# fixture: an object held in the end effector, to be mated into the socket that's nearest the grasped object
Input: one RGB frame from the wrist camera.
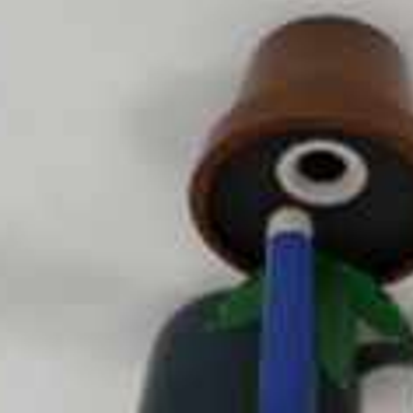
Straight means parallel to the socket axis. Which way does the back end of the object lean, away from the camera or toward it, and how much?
Away from the camera, 5 degrees.

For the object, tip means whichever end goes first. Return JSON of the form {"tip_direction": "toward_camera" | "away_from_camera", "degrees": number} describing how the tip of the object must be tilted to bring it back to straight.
{"tip_direction": "away_from_camera", "degrees": 5}

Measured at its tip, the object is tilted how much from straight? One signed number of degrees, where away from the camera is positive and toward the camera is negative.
-5°

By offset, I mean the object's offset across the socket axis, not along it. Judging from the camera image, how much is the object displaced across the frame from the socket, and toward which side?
6 mm toward the left

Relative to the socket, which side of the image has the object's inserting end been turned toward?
Left

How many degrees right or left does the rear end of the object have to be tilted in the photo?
4° left.
